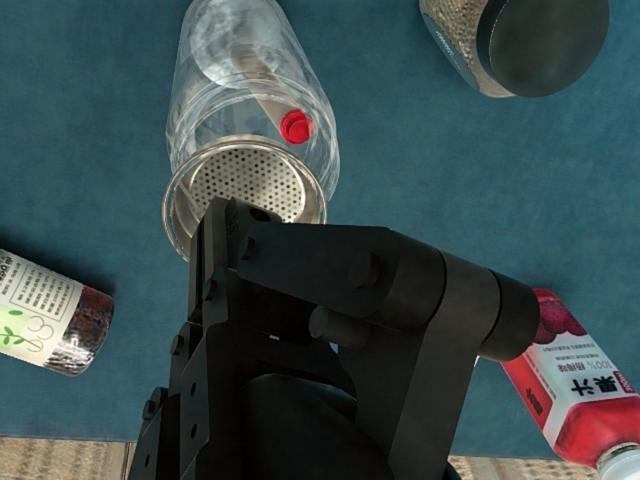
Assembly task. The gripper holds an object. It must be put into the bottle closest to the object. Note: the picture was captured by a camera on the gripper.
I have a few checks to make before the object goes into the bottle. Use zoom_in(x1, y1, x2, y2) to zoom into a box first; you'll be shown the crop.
zoom_in(70, 30, 360, 320)
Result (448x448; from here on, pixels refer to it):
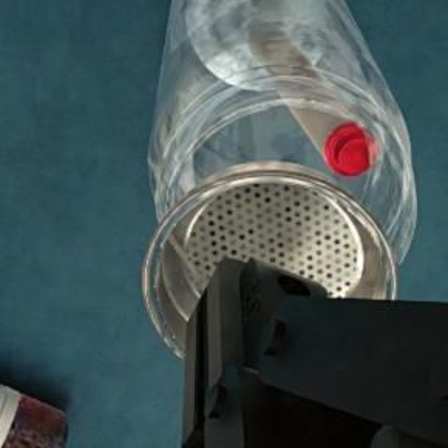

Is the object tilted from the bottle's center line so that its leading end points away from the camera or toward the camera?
Away

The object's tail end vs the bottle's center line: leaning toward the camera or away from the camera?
Toward

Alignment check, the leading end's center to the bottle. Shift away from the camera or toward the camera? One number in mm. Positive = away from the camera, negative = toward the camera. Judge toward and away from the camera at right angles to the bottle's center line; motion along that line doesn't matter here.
-0.5

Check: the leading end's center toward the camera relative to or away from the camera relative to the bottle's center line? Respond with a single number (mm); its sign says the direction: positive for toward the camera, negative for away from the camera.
-0.5

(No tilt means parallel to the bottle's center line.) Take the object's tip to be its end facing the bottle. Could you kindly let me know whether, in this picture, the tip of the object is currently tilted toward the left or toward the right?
The tip is tilted toward the right.

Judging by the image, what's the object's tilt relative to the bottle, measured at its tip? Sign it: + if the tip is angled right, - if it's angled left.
3°
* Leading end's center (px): [272, 259]
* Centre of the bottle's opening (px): [291, 220]
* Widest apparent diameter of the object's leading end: 207 px
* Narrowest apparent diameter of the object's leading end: 182 px
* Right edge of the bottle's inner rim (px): [406, 206]
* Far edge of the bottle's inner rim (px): [303, 317]
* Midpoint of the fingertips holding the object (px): [256, 323]
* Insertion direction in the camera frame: [-0.16, -0.55, 0.82]
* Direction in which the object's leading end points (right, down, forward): [-0.10, -0.52, 0.85]
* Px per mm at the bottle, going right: 4.4
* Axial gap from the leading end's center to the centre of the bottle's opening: 15.8 mm
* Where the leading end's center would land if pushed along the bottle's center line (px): [268, 225]
